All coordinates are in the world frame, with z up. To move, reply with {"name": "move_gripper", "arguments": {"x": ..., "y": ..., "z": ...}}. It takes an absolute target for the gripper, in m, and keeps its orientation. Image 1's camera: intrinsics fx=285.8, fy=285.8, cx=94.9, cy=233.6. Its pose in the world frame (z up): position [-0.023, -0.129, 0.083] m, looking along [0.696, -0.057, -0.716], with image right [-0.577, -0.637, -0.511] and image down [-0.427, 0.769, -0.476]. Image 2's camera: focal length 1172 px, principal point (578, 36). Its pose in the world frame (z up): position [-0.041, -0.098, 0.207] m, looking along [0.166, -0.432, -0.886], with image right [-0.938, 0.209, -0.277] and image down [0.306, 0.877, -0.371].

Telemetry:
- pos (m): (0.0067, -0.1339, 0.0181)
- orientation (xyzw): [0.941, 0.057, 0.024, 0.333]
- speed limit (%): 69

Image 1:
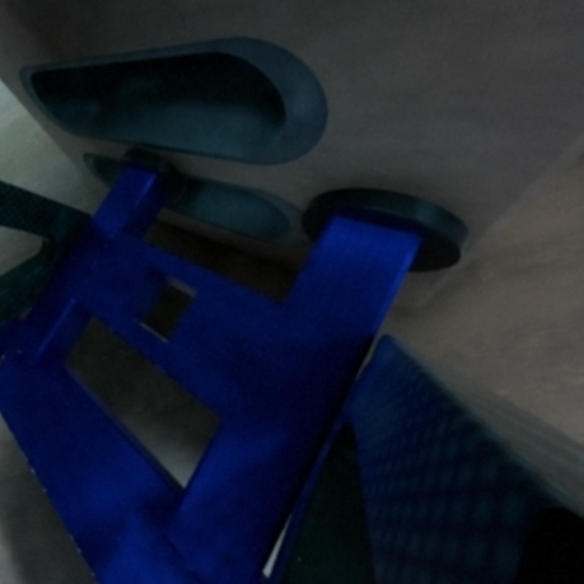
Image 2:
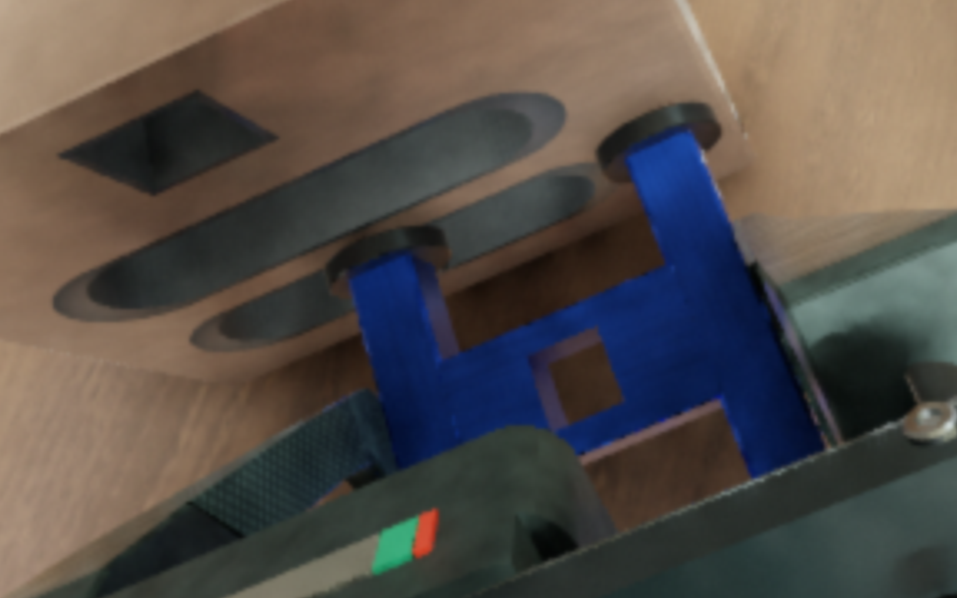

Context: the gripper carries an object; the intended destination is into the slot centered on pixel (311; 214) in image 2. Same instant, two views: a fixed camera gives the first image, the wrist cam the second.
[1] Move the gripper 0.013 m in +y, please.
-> {"name": "move_gripper", "arguments": {"x": 0.0067, "y": -0.1209, "z": 0.0181}}
